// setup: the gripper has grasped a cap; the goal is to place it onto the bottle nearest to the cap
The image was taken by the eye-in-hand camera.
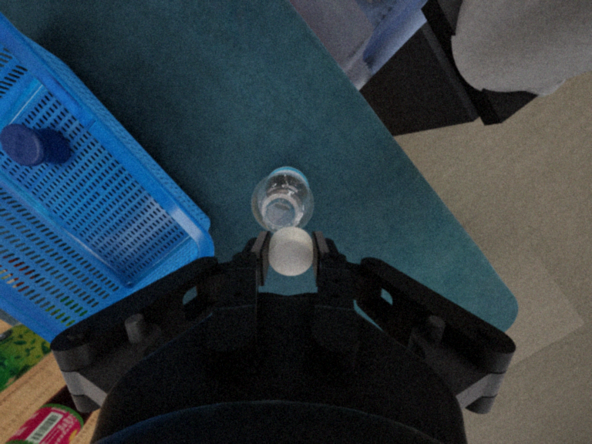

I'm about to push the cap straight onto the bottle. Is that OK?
Not yet. Tilt the cap's tail end 7° to the near side, pivoting on its leading end. Shift the cap 12 mm left and 14 mm to the near side. Then guide it straight on.

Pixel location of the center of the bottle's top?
(278, 218)

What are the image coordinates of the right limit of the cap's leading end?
(312, 248)

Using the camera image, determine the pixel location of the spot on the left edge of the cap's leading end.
(269, 242)

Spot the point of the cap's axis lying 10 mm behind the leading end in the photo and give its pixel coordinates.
(290, 253)

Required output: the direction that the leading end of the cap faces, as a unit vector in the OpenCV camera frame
[0.00, -0.42, 0.91]

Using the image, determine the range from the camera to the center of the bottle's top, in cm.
16.4 cm

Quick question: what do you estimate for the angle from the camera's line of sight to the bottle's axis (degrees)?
17

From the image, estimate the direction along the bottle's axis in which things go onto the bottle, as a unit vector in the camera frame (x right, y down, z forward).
[0.00, -0.30, 0.95]

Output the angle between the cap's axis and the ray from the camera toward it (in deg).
31

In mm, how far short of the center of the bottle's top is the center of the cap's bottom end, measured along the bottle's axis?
Unclear from this far: roughly 10 to 27 mm. A closer look would settle it.

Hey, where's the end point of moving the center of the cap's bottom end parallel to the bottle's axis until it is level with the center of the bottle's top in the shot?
(291, 237)
